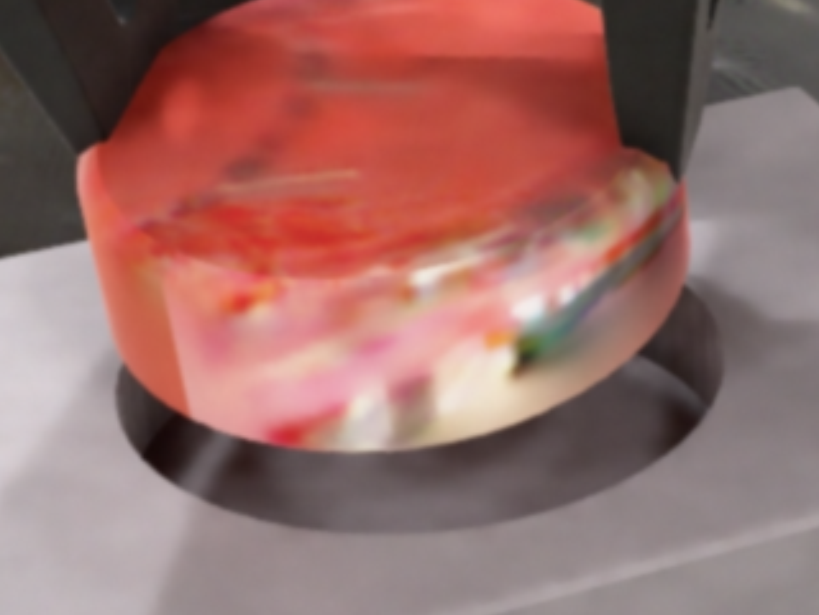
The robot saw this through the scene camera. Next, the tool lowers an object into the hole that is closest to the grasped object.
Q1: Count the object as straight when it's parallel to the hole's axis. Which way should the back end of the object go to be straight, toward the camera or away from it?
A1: Away from the camera, by 7°.
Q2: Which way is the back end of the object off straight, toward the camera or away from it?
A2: Toward the camera, by 7°.
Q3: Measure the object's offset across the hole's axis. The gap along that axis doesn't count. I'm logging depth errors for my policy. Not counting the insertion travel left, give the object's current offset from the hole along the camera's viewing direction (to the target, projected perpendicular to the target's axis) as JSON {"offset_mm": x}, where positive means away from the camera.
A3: {"offset_mm": 4}
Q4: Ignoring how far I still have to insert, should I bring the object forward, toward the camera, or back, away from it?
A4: I should bring it forward.
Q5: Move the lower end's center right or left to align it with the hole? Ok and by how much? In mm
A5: right, 1 mm
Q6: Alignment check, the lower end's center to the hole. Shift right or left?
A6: right
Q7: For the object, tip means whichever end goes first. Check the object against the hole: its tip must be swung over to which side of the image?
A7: Left
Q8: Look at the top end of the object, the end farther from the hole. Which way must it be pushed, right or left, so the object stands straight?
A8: Right
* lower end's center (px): (400, 279)
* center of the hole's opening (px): (421, 363)
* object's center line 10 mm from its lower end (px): (386, 188)
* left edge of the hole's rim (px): (115, 388)
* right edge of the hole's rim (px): (722, 337)
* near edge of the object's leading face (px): (417, 461)
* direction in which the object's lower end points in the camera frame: [0.09, 0.81, 0.58]
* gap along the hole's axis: 6 mm
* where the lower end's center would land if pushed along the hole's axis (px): (405, 339)
